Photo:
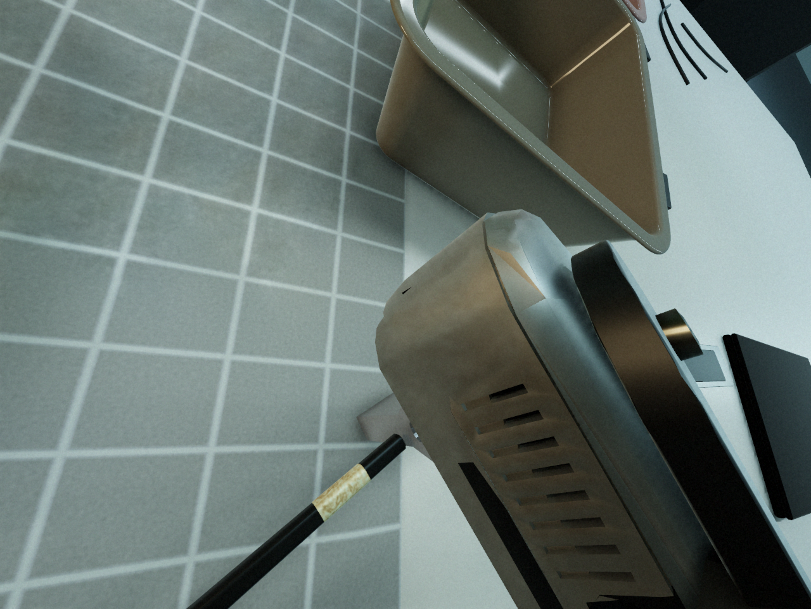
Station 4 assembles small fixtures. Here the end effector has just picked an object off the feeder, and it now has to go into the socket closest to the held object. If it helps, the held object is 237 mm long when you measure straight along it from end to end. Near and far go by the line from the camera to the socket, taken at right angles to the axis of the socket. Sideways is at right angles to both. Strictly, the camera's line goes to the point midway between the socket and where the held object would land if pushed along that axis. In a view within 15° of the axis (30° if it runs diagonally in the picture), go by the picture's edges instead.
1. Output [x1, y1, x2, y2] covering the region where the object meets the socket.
[350, 400, 450, 500]
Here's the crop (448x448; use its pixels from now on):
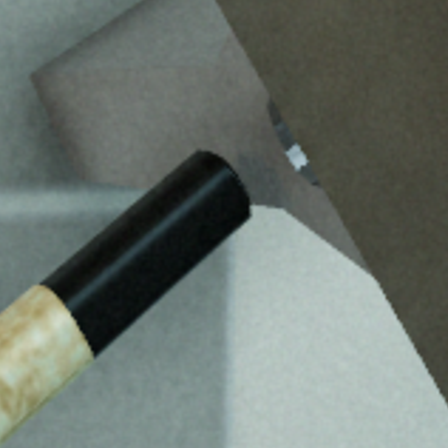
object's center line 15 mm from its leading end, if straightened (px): (98, 280)
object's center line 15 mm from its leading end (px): (100, 291)

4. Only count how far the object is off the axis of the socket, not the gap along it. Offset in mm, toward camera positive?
-9.1 mm

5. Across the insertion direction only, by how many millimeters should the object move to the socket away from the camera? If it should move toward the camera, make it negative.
-9.1 mm

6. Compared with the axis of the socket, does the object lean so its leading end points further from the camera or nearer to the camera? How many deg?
nearer, 5.4°
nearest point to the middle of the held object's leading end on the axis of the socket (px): (272, 169)
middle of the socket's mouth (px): (307, 141)

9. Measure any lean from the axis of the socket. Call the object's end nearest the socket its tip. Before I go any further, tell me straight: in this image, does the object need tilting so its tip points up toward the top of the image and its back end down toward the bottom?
No

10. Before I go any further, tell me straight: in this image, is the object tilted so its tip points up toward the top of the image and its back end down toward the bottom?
Yes
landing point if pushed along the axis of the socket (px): (262, 152)
